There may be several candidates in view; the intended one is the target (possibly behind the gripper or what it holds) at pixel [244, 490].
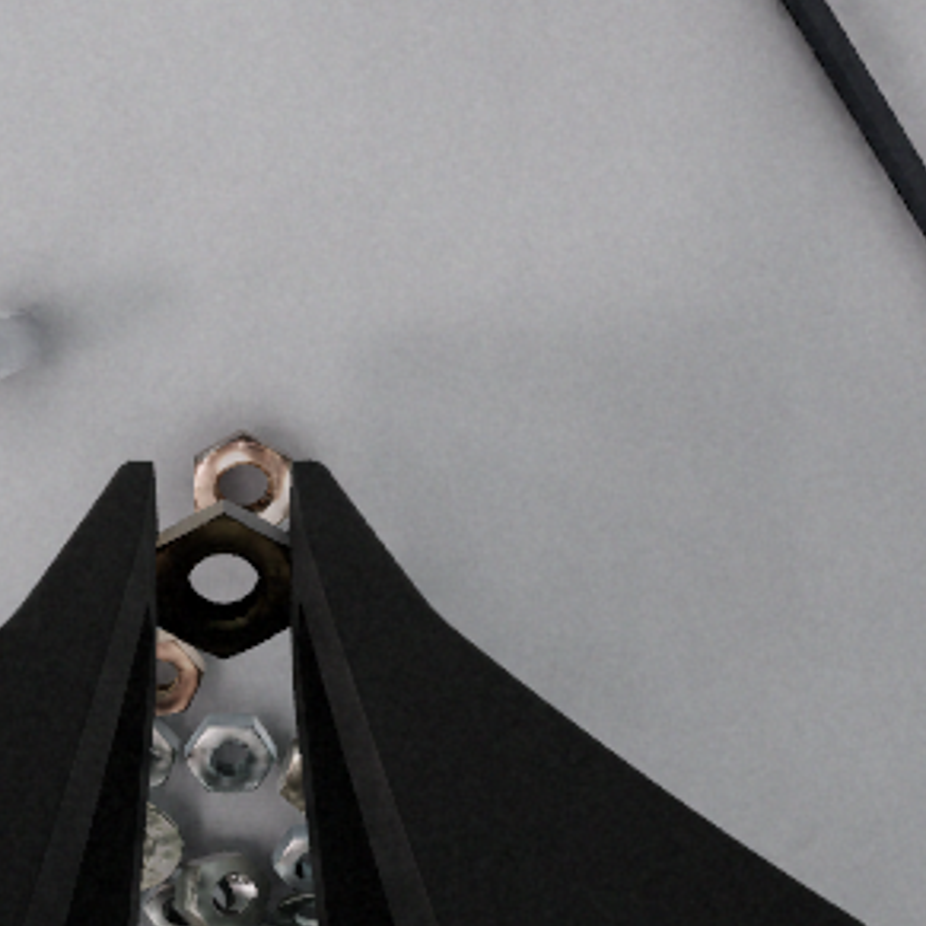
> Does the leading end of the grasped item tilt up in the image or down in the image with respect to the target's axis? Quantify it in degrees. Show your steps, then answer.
Leading end at (223, 569)
10 mm back along its center line: (224, 598)
If it were straight, that would be at (223, 596)
The difference has a component of 2.4 px down in the image
At about 9.02 px/mm, that's 2.4 / 9.02 = 0.3 mm
Its tail end leans asin(0.3 / 10) = 2° that way, so its leading end points up in the image
So: Up, 2 deg
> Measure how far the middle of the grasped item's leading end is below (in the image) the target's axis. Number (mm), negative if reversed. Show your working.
Leading end at (223, 569), target at (244, 490)
Gap along the axis ≈ 51.3 mm
Pushed straight on, it lands at (222, 479)
Its miss has a component of 10.2 px up in the image
Scale that way ≈ 6.01 px/mm
Offset = 10.2 / 6.01 = 1.7 mm
So: -1.7
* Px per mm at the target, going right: 6.4
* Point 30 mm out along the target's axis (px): (249, 536)
